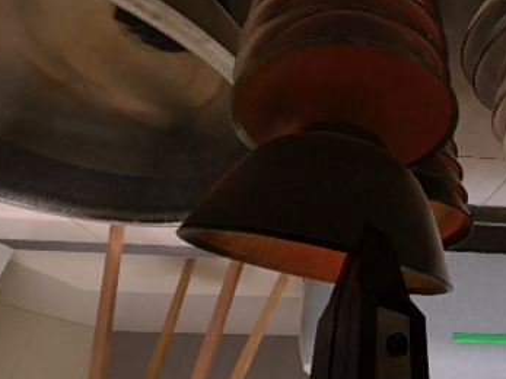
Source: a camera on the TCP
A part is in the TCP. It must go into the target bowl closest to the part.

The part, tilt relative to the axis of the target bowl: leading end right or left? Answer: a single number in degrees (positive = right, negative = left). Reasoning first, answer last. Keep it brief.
Leading end at (343, 145)
50 mm back along its center line: (323, 235)
If it were straight, that would be at (341, 234)
The difference has a component of 18.3 px left
At about 2.1 px/mm, that's 18.3 / 2.1 = 8.7 mm
Its tail end leans asin(8.7 / 50) = 10° that way, so its leading end points right
Answer: 10

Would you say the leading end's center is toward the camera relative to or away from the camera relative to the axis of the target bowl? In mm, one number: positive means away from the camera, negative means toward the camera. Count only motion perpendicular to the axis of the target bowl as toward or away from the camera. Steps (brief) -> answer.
Leading end at (343, 145), target bowl at (343, 128)
Gap along the axis ≈ 7.5 mm
Pushed straight in, it lands at (344, 134)
Its miss has a component of 5.9 px away from the camera
Scale that way ≈ 1.05 px/mm
Offset = 5.9 / 1.05 = 5.6 mm
Answer: 5.6

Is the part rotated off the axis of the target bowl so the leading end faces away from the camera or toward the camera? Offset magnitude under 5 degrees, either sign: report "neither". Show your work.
If it were straight, the part would be seen about 56° from end-on
It's seen about 63° from end-on
Its tail end leans 63 - 56 = 7° away from the camera, so its leading end points toward the camera
Answer: toward

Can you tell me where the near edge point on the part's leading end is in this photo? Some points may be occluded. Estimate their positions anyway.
(343, 121)

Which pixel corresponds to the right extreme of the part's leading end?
(388, 153)
